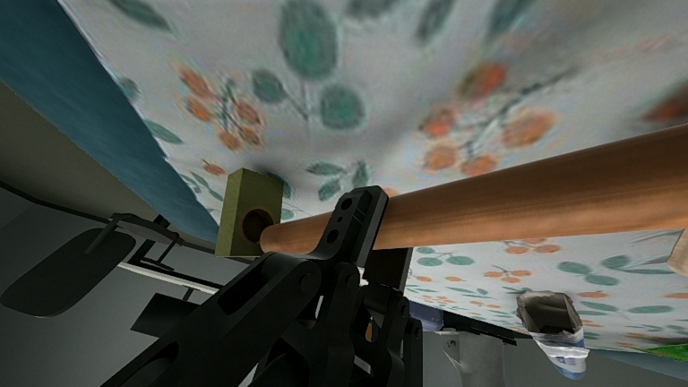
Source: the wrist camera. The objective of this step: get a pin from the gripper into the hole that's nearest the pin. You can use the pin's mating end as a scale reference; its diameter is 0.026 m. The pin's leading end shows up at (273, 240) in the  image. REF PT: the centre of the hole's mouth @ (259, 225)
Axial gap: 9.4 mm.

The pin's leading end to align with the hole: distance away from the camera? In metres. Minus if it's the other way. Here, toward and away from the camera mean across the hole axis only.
-0.0061
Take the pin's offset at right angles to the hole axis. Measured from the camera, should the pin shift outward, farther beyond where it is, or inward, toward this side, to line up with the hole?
Inward
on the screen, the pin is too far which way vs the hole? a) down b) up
a
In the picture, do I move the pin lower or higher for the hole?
Move it higher in the picture.
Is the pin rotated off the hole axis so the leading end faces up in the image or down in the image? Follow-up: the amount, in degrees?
Down, 2 degrees
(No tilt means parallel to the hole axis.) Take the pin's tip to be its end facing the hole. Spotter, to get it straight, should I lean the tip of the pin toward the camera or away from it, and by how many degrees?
Toward the camera, 4°
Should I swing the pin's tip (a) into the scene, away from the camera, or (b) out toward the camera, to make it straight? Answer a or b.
b
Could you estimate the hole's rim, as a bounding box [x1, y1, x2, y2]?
[242, 209, 273, 243]
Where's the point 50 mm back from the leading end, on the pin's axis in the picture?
(311, 234)
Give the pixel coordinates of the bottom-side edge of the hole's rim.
(260, 243)
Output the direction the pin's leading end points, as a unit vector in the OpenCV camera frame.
[-0.75, 0.23, 0.62]
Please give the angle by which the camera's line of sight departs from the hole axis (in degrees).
31 degrees
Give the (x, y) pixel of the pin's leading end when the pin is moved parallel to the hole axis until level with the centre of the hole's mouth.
(266, 241)
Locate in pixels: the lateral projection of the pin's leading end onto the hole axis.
(265, 224)
